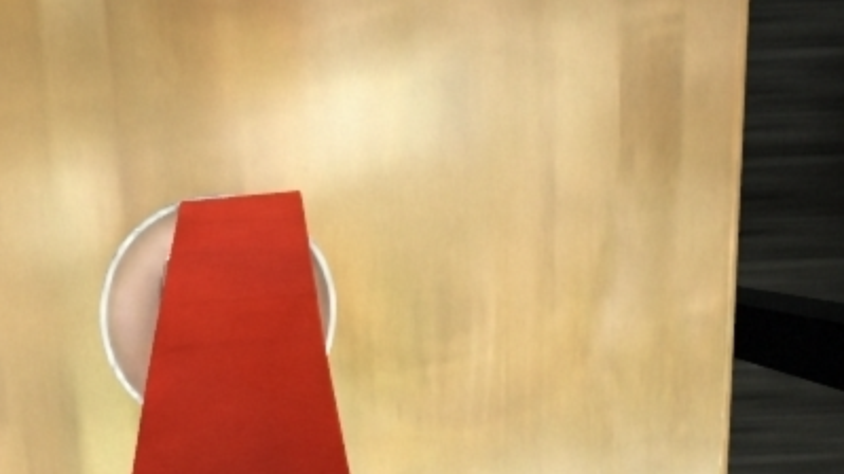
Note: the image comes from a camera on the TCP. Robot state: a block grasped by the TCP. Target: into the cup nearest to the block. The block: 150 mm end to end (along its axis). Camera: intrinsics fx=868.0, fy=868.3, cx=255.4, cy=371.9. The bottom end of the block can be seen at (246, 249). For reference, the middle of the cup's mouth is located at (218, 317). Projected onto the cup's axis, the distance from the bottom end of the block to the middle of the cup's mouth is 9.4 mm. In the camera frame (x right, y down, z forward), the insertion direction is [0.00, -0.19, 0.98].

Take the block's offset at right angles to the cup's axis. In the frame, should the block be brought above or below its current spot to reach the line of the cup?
Below

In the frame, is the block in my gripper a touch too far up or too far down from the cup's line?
up

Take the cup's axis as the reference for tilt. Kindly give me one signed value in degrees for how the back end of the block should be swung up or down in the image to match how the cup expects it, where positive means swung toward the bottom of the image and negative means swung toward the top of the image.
-20.0°

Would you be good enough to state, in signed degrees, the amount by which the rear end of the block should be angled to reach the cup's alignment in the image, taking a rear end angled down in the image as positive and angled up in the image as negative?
-20.0°

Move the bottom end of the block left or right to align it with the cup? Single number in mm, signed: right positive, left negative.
-9.2

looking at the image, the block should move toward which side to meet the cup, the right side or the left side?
the left side
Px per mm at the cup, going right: 3.0
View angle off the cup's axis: 7.4 degrees
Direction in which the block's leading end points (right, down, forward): [-0.02, -0.51, 0.86]
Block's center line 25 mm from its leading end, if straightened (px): (245, 253)
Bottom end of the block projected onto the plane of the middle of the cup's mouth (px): (246, 248)
